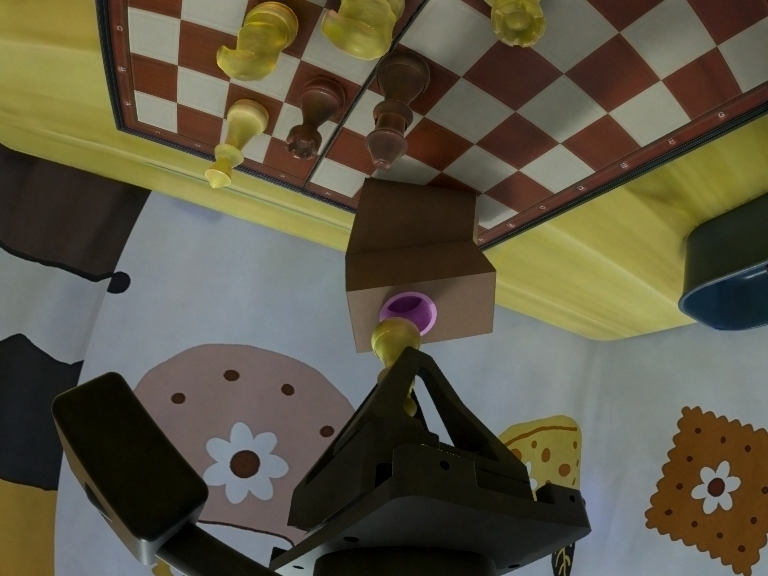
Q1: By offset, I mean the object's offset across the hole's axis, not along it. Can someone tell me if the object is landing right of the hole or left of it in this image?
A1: It's landing left of it.
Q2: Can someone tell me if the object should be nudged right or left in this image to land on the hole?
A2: It should be nudged right.
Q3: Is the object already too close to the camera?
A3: No
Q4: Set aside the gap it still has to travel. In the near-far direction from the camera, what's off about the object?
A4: It's too far from the camera.
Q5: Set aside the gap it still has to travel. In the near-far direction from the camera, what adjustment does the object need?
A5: Move it nearer the camera.
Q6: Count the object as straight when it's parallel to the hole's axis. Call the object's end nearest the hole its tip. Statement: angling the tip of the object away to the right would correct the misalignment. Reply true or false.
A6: false
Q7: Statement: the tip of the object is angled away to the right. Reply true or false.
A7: true
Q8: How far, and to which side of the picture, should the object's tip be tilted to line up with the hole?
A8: 7° to the left
